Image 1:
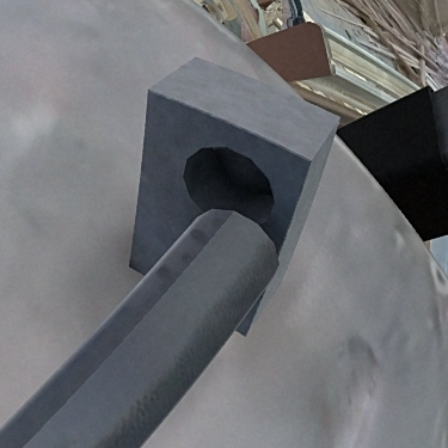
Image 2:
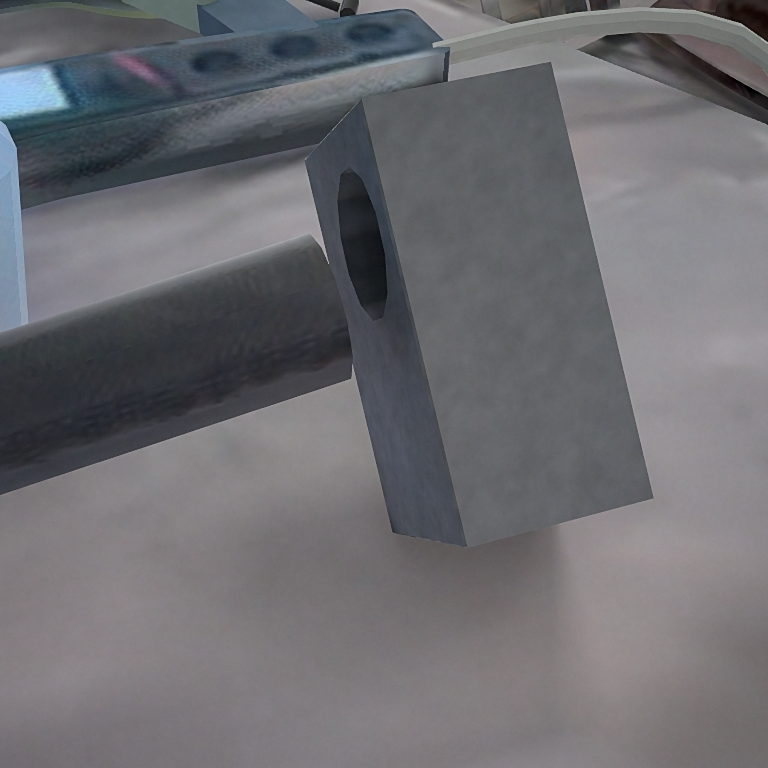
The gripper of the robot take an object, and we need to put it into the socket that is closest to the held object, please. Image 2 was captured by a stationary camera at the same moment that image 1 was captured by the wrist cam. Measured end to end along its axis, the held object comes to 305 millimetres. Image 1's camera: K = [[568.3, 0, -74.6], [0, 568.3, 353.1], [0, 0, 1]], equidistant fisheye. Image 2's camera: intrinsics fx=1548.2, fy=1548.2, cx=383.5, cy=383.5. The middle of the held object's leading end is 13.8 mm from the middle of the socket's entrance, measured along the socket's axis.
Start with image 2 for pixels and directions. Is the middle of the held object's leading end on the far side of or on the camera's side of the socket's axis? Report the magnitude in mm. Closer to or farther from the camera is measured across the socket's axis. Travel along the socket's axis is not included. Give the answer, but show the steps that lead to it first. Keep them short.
Image 2: leading end at [329, 307], socket at [361, 244]
Image 1: leading end at [235, 246], socket at [227, 188]
Let g be the gap along the axis, d the offset away from image 2's camera, and s the offset downward in image 2
s ≈ 12.3 mm
In image 2 it looks 10.0 mm out along the axis: 0.97 g + 0.23 d = 10.0
In image 1 it looks 17.4 mm across the axis (down is positive): -0.95 d + 0.32 s = 17.4
Solving: g = 13.7 mm, d = -14.2 mm
Answer: 14.2 mm to the camera's side
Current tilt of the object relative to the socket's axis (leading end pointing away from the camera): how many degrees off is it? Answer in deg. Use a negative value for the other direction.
-1
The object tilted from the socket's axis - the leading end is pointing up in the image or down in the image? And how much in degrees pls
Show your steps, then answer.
Leading end at [329, 307]
50 mm back along its center line: [114, 377]
If it were straight, that would be at [108, 356]
The difference has a component of 21.7 px down in the image
At about 4.62 px/mm, that's 21.7 / 4.62 = 4.7 mm
Its back end leans asin(4.7 / 50) = 5° that way, so its leading end points up in the image
Answer: 5° up
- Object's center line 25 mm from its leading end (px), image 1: [205, 286]
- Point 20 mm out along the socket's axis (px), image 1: [205, 212]
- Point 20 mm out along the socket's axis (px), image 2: [279, 262]
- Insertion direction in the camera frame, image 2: [0.95, -0.23, 0.23]
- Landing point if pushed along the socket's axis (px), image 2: [387, 294]
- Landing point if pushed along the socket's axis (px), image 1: [249, 229]
